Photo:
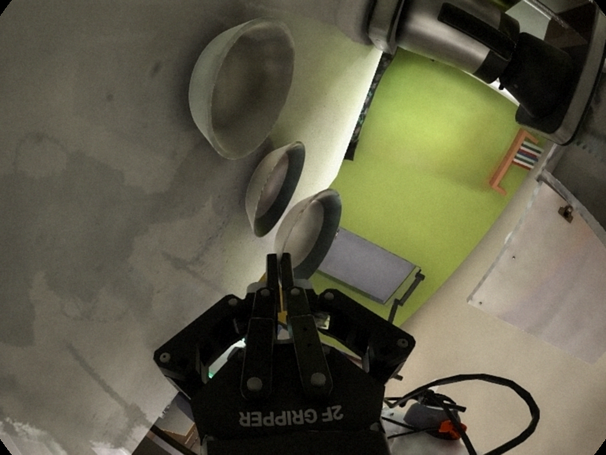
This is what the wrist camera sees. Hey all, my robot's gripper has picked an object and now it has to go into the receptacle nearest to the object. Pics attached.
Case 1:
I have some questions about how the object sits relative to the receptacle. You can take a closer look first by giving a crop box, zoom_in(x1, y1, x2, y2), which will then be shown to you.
zoom_in(120, 140, 400, 420)
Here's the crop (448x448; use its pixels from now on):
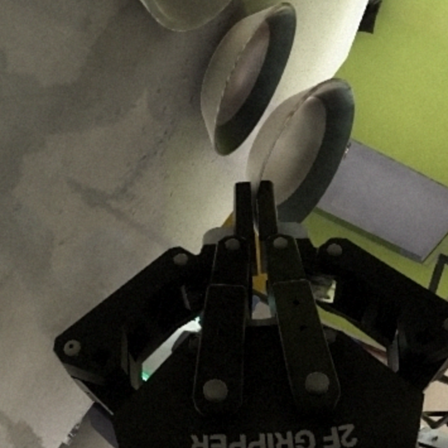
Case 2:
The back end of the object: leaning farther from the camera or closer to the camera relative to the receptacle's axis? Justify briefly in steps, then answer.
If it were straight, the object would be seen about 80° from end-on
It's seen about 63° from end-on
Its back end leans 80 - 63 = 17° closer to the camera, so its leading end points farther from the camera
=> Closer
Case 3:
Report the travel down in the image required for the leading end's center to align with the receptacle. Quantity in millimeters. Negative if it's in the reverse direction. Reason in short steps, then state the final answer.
Leading end at (278, 146), receptacle at (258, 80)
Gap along the axis ≈ 25.9 mm
Pushed straight in, it lands at (236, 125)
Its miss has a component of 50.9 px down in the image
Scale that way ≈ 1.87 px/mm
Offset = 50.9 / 1.87 = 27.2 mm
=> -27.2
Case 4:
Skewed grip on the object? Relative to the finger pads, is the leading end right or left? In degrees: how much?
49° left
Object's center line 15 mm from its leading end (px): (302, 158)
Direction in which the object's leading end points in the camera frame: [-0.81, -0.39, 0.43]
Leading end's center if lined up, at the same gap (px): (301, 100)
